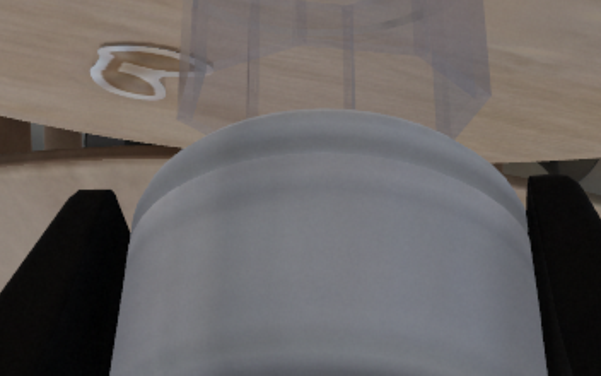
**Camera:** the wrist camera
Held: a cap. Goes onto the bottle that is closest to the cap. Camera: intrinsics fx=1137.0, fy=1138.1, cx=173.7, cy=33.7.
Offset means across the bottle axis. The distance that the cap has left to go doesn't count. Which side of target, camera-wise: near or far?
Far.

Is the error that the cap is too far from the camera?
Yes

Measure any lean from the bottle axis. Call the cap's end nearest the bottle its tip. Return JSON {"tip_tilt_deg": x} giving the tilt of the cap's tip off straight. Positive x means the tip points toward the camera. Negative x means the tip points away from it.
{"tip_tilt_deg": -16}

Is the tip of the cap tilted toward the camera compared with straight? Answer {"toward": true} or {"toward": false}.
{"toward": false}

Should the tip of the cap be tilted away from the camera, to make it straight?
No
